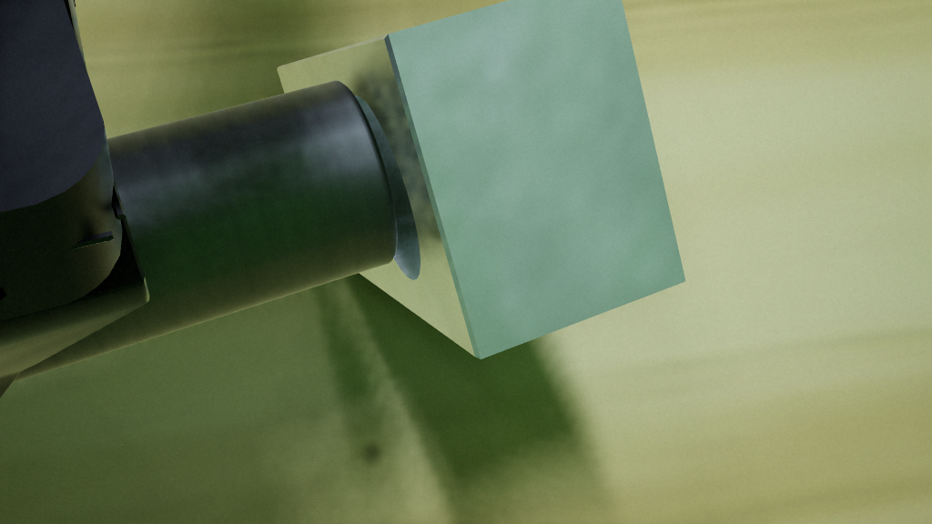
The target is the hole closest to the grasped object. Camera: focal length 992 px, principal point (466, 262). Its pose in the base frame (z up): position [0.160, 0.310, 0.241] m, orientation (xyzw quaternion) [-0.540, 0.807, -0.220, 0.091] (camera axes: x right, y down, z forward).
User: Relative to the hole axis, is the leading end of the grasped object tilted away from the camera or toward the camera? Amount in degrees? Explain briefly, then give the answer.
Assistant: If it were straight, the grasped object would be seen about 79° from end-on
It's seen about 77° from end-on
Its tail end leans 79 - 77 = 2° toward the camera, so its leading end points away from the camera
=> away, 2°
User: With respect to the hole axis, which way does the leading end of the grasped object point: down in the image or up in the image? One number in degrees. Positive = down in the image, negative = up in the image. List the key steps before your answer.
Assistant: Leading end at (363, 172)
30 mm back along its center line: (188, 222)
If it were straight, that would be at (189, 227)
The difference has a component of 4.9 px up in the image
At about 6.25 px/mm, that's 4.9 / 6.25 = 0.8 mm
Its tail end leans asin(0.8 / 30) = 2° that way, so its leading end points down in the image
=> 2
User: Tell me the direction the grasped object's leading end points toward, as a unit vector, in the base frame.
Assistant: [-0.01, -1.00, -0.04]
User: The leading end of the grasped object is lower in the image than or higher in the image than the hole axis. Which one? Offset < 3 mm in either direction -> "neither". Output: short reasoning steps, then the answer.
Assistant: Leading end at (363, 172), hole at (383, 189)
Gap along the axis ≈ 2.5 mm
Pushed straight in, it lands at (377, 168)
Its miss has a component of 21.9 px up in the image
Scale that way ≈ 5.89 px/mm
Offset = 21.9 / 5.89 = 3.7 mm
=> higher
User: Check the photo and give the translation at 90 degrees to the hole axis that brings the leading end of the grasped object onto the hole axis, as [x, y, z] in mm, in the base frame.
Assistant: [-2.9, 0.0, -2.3]
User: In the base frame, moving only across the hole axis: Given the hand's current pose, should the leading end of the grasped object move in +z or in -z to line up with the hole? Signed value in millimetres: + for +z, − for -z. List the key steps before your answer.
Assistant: Move down in the image ≈ 3.7 mm, along [-0.87, 0.00, -0.50]
Move away from the camera ≈ 0.6 mm, along [0.50, 0.00, -0.87]
z: 3.7 × -0.5 + 0.6 × -0.87 = -2.4 mm
=> -2.4
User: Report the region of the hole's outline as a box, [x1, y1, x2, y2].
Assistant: [349, 95, 420, 279]
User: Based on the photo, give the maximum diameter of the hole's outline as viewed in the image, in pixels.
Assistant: 194 px
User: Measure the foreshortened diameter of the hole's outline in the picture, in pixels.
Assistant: 39 px
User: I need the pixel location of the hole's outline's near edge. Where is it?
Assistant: (404, 183)
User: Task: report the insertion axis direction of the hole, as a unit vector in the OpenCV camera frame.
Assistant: [0.91, -0.32, 0.26]
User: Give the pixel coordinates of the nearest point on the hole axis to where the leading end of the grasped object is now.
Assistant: (369, 193)
